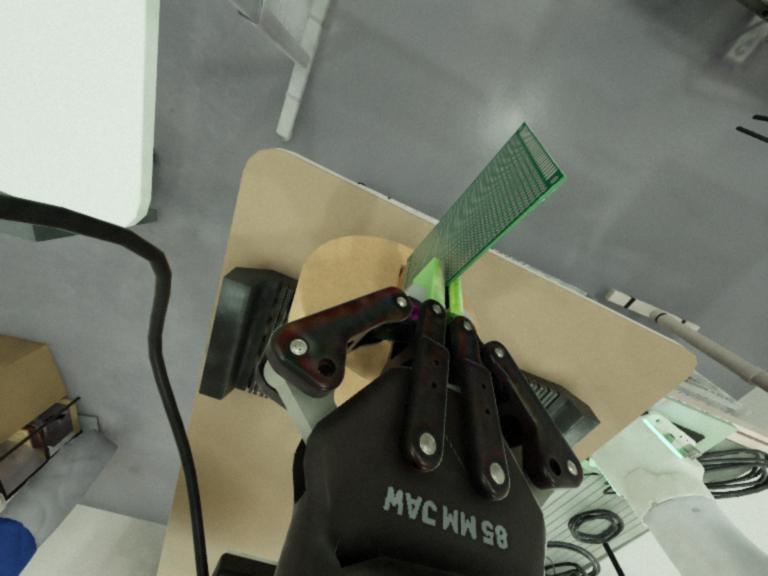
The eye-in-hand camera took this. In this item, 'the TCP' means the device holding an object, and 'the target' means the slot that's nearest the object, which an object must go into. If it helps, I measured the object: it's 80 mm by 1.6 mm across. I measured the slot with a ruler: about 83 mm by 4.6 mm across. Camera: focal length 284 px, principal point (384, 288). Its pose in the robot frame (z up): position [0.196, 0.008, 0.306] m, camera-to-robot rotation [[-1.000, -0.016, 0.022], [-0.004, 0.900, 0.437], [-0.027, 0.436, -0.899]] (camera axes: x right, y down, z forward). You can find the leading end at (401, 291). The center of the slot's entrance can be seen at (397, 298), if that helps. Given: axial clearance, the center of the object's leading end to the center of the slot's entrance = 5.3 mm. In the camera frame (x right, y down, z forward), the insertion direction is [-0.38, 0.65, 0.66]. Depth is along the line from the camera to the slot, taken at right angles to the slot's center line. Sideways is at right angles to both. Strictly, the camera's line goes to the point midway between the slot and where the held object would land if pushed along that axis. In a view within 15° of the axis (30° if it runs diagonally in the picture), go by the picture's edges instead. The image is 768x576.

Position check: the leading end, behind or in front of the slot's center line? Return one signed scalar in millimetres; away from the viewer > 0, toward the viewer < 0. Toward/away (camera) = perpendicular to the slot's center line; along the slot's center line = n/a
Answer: 3
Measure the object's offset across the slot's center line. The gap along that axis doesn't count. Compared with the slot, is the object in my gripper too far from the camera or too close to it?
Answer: It's too far from the camera.
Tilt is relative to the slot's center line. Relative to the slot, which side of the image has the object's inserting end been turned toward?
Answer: Left
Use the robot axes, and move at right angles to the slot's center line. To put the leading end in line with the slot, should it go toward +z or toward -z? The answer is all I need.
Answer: +z
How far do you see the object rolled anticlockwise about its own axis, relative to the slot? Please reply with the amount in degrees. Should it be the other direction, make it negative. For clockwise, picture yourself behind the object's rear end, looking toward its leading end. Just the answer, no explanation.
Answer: -1
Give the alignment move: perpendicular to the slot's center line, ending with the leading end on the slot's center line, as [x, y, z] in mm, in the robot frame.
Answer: [0.9, 0.5, 2.6]
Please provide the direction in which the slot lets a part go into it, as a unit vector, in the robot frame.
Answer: [0.39, 0.87, -0.30]
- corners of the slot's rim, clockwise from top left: (401, 263), (406, 266), (393, 344), (386, 341)
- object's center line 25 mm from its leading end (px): (421, 270)
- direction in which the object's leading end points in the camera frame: [-0.49, 0.57, 0.65]
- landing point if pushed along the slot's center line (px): (398, 296)
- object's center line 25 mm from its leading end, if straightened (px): (417, 267)
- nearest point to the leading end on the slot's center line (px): (400, 293)
